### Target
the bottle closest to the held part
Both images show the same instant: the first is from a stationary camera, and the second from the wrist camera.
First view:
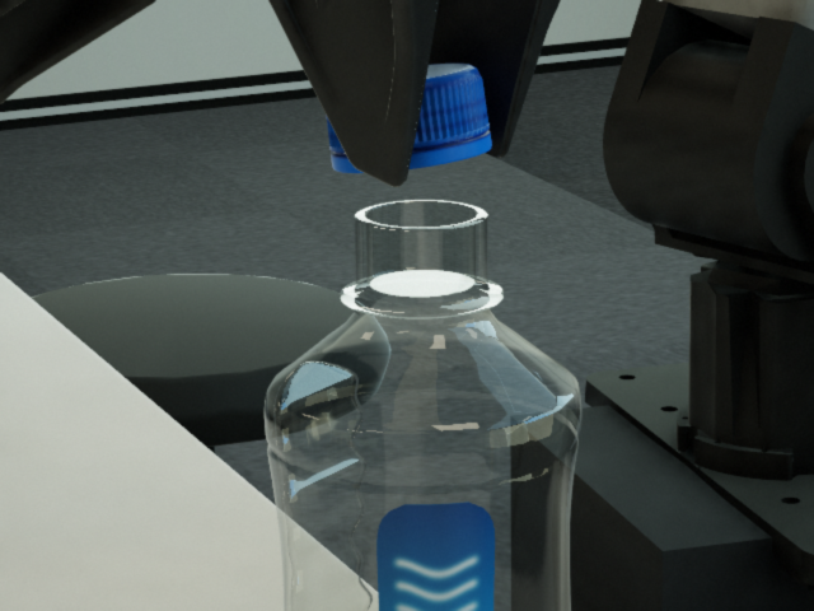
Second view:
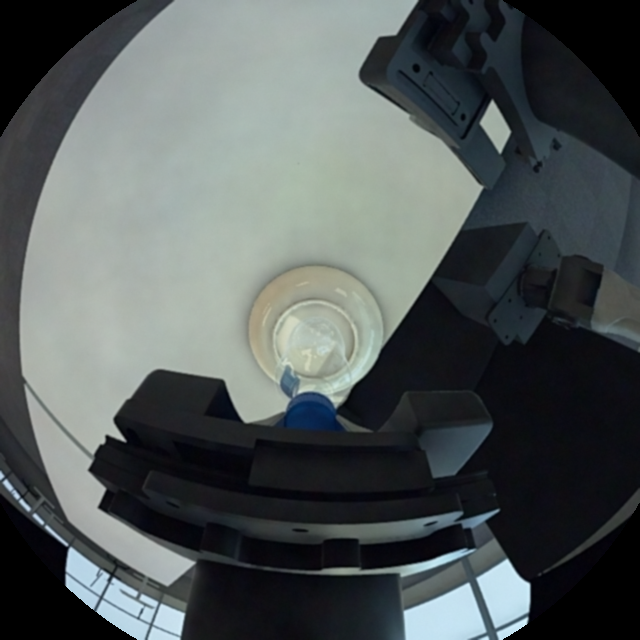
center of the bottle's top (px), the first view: (421, 213)
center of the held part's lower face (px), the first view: (412, 157)
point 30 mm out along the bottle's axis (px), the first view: (419, 64)
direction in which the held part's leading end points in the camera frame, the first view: [0.13, 0.97, 0.19]
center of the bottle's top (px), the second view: (311, 407)
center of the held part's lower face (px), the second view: (310, 413)
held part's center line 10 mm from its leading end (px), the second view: (310, 421)
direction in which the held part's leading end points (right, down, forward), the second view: [0.01, -0.10, 1.00]
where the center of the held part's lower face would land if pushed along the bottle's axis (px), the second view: (311, 404)
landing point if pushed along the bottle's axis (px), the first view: (413, 212)

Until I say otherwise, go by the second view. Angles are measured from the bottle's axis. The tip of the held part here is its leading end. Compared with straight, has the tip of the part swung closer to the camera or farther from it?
farther

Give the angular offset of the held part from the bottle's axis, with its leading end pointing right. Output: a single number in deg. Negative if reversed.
0.8

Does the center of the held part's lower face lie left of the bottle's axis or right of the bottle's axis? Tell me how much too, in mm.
right, 0.3 mm

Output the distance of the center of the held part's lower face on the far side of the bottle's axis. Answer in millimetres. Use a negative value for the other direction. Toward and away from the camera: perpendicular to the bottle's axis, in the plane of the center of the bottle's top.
-2.2

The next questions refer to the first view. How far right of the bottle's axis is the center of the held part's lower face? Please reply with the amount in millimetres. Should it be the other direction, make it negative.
-1.6

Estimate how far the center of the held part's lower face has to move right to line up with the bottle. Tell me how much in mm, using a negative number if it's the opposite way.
1.6
